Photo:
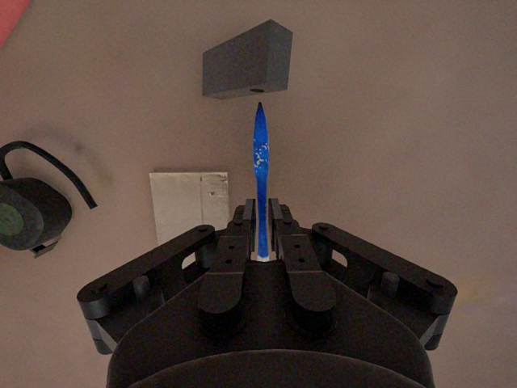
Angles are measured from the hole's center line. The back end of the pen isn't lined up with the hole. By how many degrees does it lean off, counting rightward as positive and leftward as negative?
+5°
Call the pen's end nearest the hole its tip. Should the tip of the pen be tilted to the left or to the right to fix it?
The tip should be tilted to the right.
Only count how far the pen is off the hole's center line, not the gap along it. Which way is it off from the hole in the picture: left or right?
Right
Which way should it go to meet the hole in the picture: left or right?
Left
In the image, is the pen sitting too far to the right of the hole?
Yes
